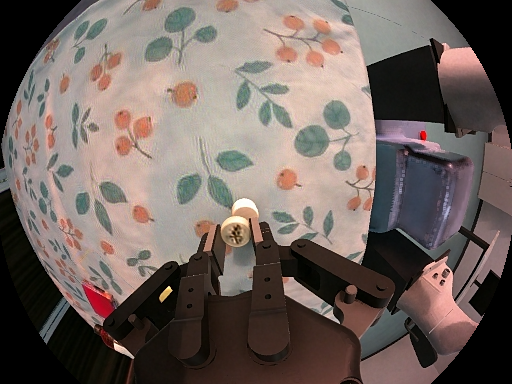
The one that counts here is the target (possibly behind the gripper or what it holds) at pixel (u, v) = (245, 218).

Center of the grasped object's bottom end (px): (236, 228)
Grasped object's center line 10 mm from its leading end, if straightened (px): (236, 235)
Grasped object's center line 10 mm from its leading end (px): (236, 235)
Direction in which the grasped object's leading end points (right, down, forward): [-0.08, -0.29, 0.95]
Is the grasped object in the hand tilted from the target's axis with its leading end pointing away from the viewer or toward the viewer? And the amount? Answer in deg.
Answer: Away, 2 degrees
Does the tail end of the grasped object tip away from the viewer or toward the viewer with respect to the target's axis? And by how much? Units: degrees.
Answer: Toward, 2 degrees
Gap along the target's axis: 1.62 cm
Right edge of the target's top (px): (258, 217)
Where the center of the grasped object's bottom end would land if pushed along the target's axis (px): (236, 219)
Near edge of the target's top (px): (245, 205)
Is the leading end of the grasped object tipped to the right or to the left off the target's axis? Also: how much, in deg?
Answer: 0 degrees
